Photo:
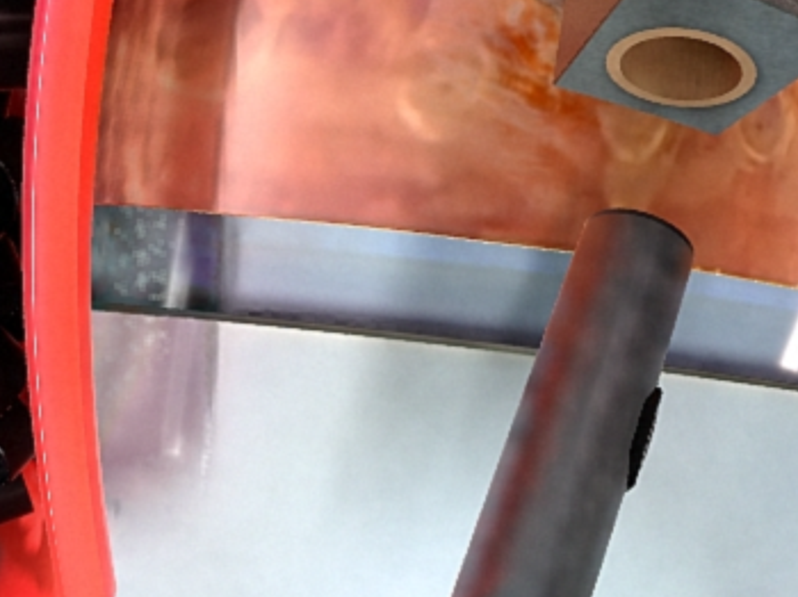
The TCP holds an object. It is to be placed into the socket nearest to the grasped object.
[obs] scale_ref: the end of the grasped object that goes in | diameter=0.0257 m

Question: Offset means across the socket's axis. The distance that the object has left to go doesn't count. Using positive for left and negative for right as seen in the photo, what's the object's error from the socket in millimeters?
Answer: +5.8 mm

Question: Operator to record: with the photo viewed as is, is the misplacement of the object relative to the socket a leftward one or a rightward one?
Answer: Leftward

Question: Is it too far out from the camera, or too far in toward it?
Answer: Too far out from the camera, 15.8 mm.

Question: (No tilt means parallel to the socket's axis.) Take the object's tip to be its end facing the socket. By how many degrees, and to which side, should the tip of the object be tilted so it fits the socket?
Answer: 10° to the left

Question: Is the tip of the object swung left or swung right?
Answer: It's swung right.

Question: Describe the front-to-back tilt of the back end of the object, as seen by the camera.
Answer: Leaning toward the camera

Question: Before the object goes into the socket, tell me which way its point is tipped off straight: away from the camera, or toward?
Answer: Away
